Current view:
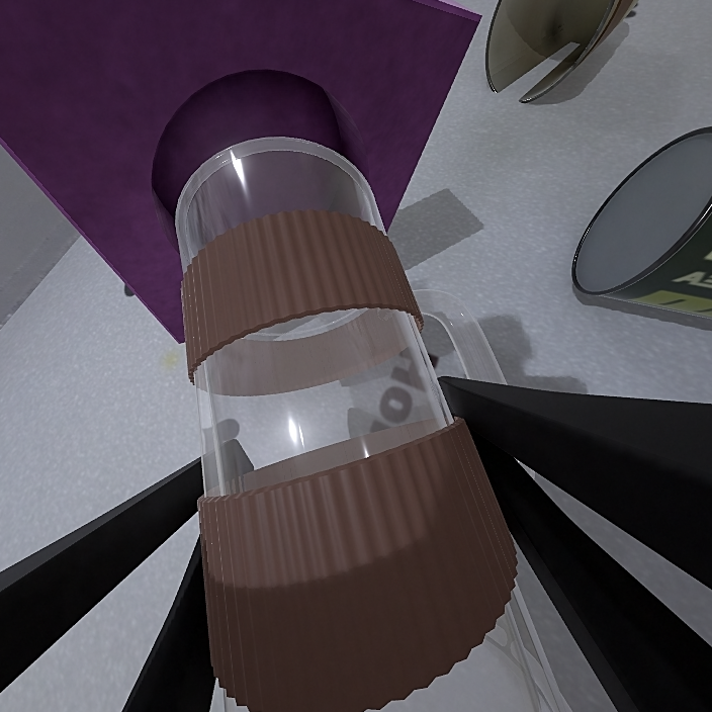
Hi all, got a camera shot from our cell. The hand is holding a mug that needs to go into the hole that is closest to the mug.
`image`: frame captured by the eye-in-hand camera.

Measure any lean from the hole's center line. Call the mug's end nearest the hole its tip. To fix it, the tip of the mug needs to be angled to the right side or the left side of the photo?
It needs to be angled to the left side.

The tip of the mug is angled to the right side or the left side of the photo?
It is angled to the right side.

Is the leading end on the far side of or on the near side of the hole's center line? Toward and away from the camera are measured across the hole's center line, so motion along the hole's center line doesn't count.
far side

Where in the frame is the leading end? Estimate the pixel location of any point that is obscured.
[288, 246]

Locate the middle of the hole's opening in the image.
[280, 219]

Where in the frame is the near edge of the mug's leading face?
[232, 142]

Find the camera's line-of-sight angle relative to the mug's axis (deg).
45°

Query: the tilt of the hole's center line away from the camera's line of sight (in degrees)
39°

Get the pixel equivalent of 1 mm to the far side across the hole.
2.3

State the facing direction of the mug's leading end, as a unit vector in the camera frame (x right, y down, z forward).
[-0.26, -0.90, 0.34]
